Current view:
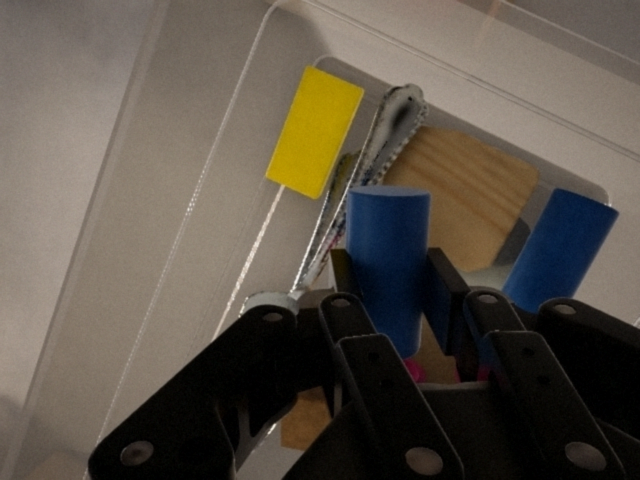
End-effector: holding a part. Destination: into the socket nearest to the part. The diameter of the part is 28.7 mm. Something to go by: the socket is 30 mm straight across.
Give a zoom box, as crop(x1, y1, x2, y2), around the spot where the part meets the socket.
crop(250, 160, 540, 450)
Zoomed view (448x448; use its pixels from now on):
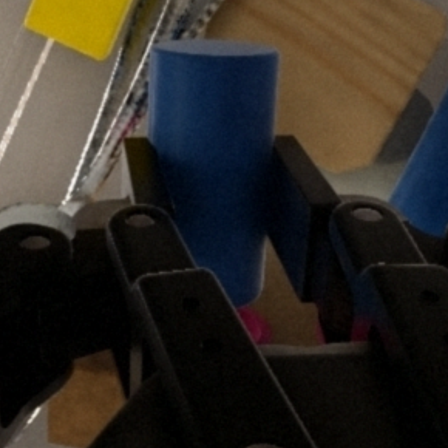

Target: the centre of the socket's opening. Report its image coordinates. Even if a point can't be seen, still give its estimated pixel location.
[198, 325]

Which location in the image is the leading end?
[201, 284]

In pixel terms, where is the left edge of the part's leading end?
[142, 279]

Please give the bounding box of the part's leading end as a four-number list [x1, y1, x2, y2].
[142, 259, 262, 313]

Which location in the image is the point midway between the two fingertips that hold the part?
[205, 175]

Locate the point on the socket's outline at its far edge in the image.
[200, 298]

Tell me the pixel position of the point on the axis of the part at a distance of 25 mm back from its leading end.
[207, 186]

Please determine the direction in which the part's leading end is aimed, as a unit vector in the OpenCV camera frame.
[-0.02, 0.97, 0.24]

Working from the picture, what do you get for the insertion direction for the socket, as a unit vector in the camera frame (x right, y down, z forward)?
[-0.03, 0.97, 0.22]

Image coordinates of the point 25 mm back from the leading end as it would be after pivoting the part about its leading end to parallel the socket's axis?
[207, 185]

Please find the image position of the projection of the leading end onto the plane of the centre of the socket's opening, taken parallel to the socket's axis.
[199, 329]

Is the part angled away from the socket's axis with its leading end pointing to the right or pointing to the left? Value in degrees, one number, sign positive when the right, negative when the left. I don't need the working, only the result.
0

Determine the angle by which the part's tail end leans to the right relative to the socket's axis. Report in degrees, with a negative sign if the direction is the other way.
0

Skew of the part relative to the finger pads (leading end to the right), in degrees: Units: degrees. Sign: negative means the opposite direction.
-1

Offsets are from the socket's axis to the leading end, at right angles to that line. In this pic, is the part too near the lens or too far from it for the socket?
Too near

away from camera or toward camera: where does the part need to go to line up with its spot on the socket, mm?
away from camera, 2.0 mm
